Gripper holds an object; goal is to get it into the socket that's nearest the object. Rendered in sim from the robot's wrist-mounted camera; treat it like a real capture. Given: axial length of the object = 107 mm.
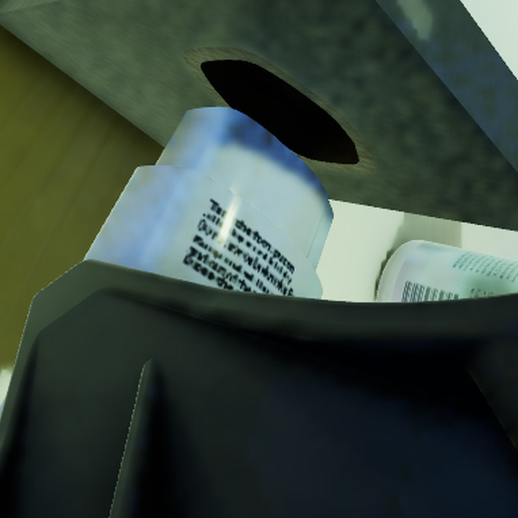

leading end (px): (261, 167)
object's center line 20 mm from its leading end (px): (222, 256)
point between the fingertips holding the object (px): (147, 340)
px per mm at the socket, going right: 4.6
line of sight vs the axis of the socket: 69°
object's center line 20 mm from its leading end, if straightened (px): (221, 260)
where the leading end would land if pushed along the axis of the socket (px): (282, 115)
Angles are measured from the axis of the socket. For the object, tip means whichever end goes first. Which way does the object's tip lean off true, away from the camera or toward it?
Away
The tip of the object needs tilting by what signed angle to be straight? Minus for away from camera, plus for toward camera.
+9°
